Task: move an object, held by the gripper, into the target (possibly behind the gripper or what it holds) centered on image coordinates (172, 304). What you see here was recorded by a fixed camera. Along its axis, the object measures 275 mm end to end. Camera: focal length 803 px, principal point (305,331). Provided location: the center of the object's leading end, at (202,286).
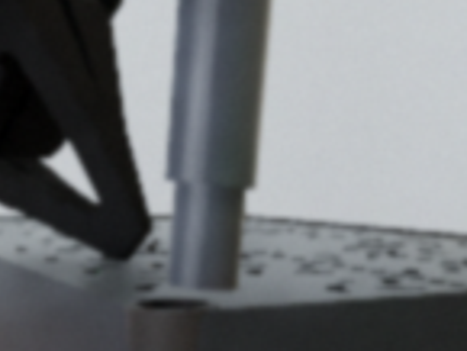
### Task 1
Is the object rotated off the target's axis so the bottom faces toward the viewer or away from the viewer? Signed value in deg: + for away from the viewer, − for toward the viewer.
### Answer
-1
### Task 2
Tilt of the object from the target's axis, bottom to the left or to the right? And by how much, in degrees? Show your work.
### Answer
Bottom at (202,286)
30 mm back along its center line: (216,115)
If it were straight, that would be at (201,113)
The difference has a component of 14.8 px to the right
At about 5.81 px/mm, that's 14.8 / 5.81 = 2.5 mm
Its top leans asin(2.5 / 30) = 5° that way, so its bottom points to the left
Answer: 5° left
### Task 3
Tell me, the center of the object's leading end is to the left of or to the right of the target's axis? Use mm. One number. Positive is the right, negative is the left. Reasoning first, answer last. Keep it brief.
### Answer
Bottom at (202,286), target at (172,304)
Gap along the axis ≈ 3.0 mm
Pushed straight in, it lands at (202,302)
Its miss has a component of 29.8 px to the right
Scale that way ≈ 5.65 px/mm
Offset = 29.8 / 5.65 = 5.3 mm
Answer: +5.3
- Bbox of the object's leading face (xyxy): [167, 281, 237, 291]
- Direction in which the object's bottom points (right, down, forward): [-0.10, 0.98, 0.15]
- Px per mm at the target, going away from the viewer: 0.8
